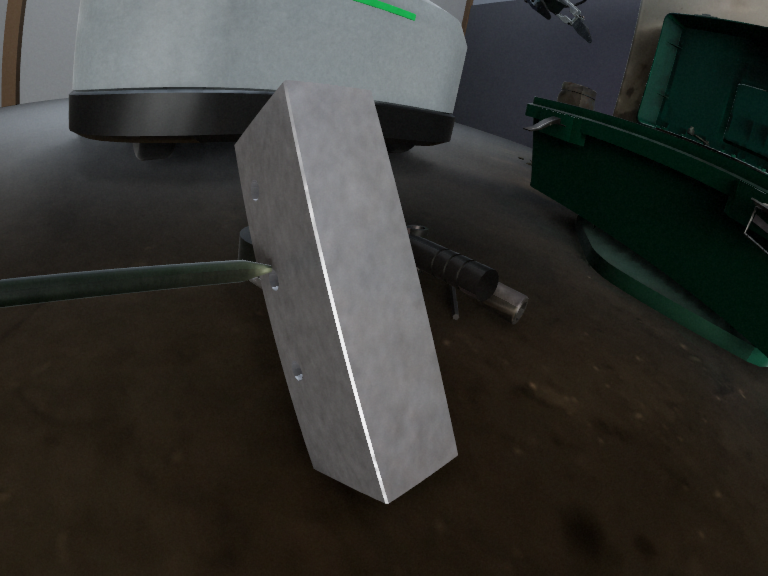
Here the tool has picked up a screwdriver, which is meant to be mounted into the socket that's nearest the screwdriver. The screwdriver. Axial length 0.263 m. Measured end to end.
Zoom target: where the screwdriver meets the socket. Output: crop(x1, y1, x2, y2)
crop(180, 190, 320, 330)
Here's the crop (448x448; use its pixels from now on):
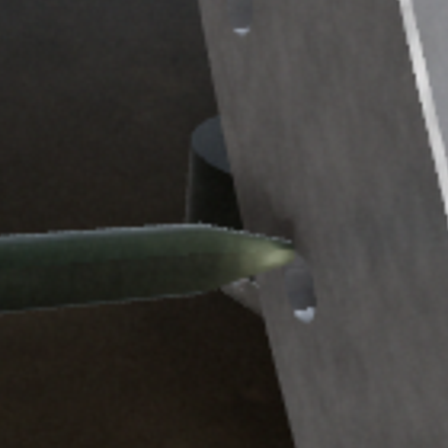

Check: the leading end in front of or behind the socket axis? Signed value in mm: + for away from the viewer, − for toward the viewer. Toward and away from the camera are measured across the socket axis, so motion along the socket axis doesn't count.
-5.4

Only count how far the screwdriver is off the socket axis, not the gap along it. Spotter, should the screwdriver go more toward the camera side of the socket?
No

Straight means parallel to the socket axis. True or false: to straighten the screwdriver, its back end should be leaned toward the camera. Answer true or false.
false

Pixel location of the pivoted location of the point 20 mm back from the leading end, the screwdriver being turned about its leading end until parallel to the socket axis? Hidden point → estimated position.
[74, 295]

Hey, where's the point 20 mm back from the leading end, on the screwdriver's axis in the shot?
[80, 268]

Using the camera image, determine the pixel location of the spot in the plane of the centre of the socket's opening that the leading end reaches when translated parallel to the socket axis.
[317, 246]

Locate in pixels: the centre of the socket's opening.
[299, 287]

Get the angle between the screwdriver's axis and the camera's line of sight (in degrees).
58.6°

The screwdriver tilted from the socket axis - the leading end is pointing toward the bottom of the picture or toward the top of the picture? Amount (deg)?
down, 5.7°

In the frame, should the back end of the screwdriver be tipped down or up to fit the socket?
down

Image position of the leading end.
[289, 252]

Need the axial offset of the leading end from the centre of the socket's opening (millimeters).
2.8 mm
